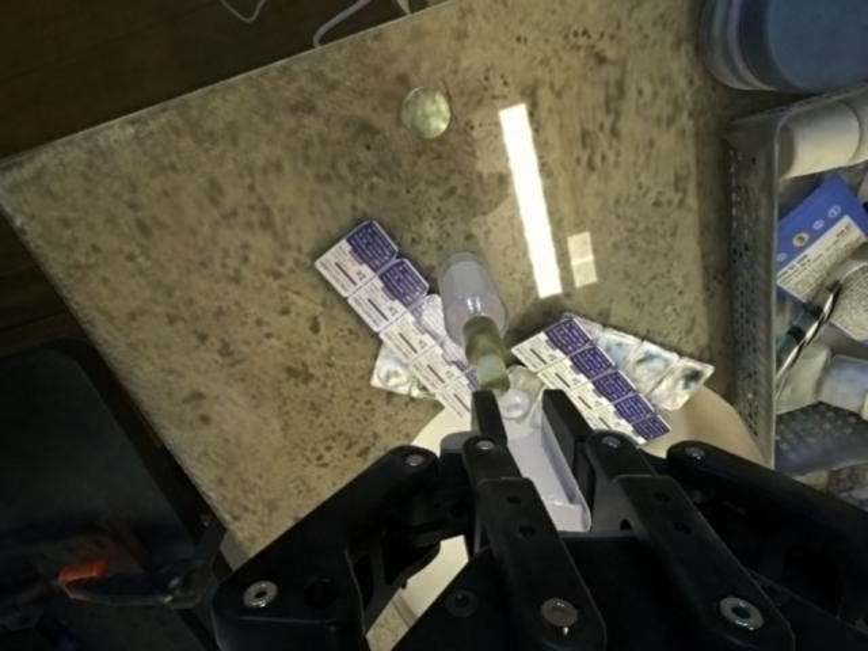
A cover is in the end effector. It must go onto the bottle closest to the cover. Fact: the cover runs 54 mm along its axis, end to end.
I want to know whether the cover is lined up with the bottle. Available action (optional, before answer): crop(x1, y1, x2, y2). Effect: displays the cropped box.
crop(400, 340, 580, 520)
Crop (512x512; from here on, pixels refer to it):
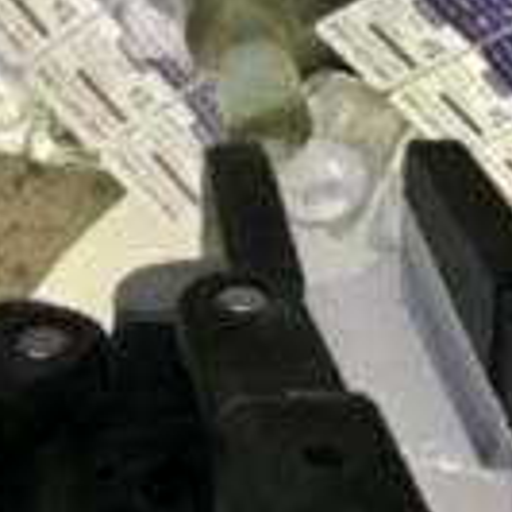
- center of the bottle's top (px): [271, 133]
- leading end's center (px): [319, 213]
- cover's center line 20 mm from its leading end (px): [353, 306]
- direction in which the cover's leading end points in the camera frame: [-0.04, -0.35, 0.94]
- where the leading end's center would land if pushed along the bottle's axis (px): [296, 137]
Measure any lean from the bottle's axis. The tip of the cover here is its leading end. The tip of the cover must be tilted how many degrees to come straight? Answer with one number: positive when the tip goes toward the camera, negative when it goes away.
+4.7°
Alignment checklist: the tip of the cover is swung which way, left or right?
left
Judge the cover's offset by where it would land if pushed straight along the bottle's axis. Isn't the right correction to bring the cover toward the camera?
Yes
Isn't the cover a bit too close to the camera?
No
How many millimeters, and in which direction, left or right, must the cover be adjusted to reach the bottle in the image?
3 mm, left
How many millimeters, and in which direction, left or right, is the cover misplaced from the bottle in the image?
3 mm, right
